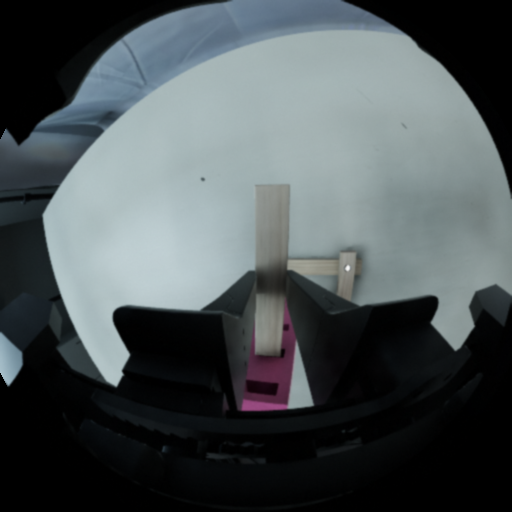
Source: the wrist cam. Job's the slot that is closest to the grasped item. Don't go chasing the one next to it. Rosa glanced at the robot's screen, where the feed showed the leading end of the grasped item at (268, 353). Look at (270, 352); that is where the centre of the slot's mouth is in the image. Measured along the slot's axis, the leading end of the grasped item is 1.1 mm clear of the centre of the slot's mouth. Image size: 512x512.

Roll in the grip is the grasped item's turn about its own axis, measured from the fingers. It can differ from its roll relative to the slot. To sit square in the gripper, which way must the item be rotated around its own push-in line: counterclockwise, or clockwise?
It must be rotated counterclockwise, by 6.6 degrees.
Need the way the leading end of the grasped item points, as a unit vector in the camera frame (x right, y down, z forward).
[0.00, 0.96, 0.29]
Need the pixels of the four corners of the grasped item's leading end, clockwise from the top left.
(256, 349), (280, 350), (280, 356), (255, 355)
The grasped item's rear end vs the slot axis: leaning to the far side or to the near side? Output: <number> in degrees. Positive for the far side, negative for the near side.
-3.9
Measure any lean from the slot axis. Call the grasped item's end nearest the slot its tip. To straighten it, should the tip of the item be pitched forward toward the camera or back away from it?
The tip should be pitched forward toward the camera.
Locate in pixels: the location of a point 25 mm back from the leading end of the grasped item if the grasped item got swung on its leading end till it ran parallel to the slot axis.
(266, 325)
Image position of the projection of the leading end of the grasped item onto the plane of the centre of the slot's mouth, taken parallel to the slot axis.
(268, 354)
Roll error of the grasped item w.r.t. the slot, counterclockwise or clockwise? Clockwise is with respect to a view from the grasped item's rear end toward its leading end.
counterclockwise
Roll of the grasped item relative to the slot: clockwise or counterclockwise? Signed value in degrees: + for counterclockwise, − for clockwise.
7.6
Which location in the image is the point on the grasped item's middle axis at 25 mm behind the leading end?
(269, 326)
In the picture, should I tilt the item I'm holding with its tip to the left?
No
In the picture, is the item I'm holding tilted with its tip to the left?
Yes
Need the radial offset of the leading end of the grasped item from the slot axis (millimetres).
2.7
